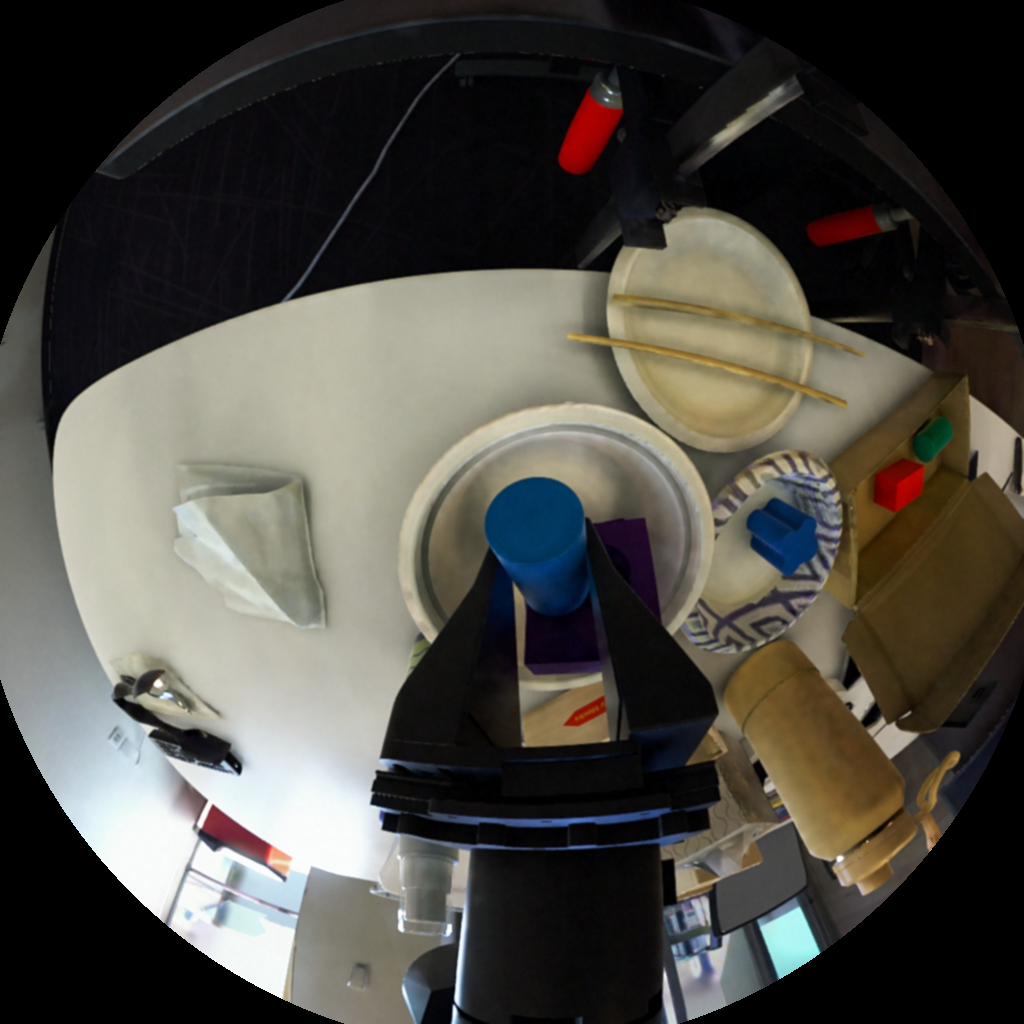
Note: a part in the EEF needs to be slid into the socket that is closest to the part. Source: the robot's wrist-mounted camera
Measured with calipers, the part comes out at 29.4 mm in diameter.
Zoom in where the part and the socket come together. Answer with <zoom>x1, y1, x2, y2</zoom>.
<zoom>420, 490, 690, 760</zoom>
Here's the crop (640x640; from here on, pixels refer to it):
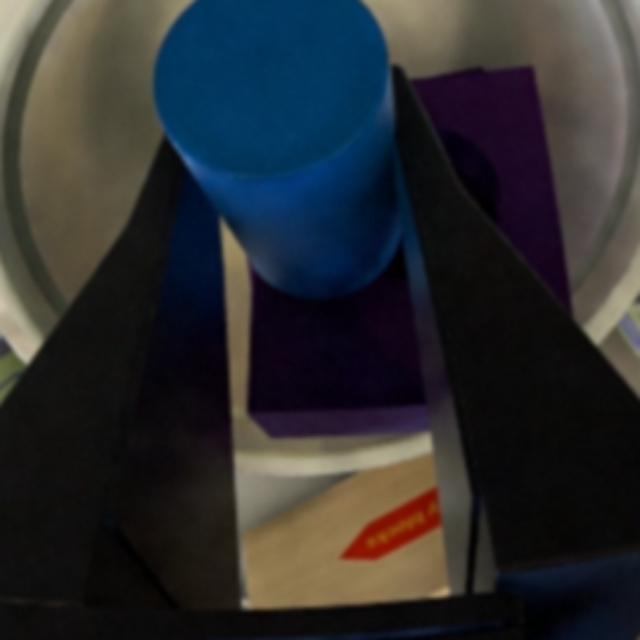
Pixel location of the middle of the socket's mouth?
(415, 199)
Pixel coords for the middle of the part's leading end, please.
(321, 221)
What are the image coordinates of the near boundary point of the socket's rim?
(435, 276)
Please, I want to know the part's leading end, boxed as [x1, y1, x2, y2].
[241, 147, 402, 300]
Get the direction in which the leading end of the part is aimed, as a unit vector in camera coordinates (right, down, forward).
[0.21, 0.49, 0.84]
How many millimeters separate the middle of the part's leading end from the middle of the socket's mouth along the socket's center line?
3 mm
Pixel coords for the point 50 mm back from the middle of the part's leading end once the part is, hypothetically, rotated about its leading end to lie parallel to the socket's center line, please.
(264, 60)
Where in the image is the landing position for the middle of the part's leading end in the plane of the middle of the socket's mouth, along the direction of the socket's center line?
(324, 229)
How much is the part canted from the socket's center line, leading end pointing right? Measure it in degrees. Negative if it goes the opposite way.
-1
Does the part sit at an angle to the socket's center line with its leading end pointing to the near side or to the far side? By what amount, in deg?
far side, 7 deg
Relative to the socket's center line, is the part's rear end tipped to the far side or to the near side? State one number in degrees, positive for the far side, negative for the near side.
-7
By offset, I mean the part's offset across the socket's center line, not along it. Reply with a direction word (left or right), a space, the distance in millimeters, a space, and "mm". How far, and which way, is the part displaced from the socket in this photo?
left 18 mm
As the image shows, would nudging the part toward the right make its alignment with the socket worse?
No
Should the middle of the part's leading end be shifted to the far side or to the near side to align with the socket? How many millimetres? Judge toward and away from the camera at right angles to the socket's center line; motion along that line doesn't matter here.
far side, 2 mm
